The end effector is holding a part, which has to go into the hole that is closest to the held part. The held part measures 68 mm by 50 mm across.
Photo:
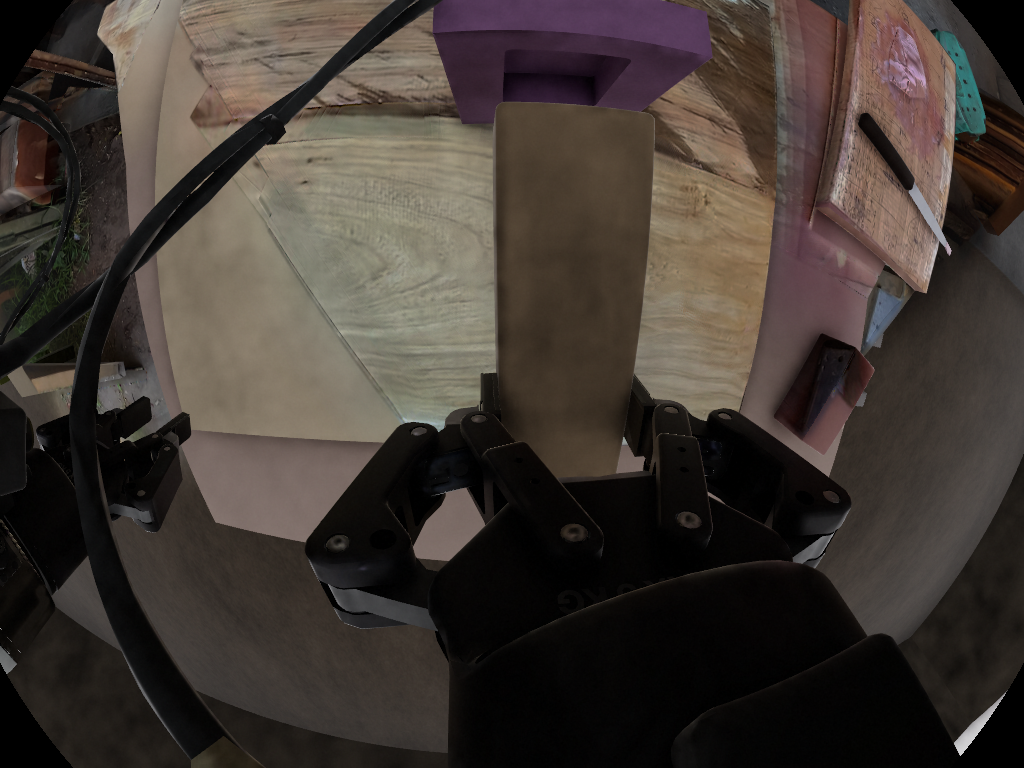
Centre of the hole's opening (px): (558, 81)
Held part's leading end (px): (560, 119)
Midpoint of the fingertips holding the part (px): (555, 388)
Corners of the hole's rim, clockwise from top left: (504, 49), (633, 59), (594, 106), (502, 102)
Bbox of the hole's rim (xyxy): [502, 49, 633, 106]
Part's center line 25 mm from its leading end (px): (559, 181)
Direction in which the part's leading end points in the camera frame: [0.00, -0.88, -0.47]
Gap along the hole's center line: 30.6 mm
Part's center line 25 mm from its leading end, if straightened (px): (561, 181)
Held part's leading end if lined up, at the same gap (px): (559, 140)
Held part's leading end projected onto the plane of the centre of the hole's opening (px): (558, 51)

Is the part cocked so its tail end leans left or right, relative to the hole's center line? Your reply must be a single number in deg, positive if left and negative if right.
1

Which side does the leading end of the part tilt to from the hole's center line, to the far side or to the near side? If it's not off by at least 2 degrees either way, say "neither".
Near side

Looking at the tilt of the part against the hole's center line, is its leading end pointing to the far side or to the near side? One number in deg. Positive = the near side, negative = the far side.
7

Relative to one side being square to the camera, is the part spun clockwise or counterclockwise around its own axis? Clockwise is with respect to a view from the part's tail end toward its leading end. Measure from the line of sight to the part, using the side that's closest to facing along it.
Clockwise

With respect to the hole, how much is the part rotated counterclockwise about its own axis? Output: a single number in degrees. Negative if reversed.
-1

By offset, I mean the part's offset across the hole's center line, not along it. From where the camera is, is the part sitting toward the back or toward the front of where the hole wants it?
front

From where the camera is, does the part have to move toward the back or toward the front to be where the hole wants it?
back
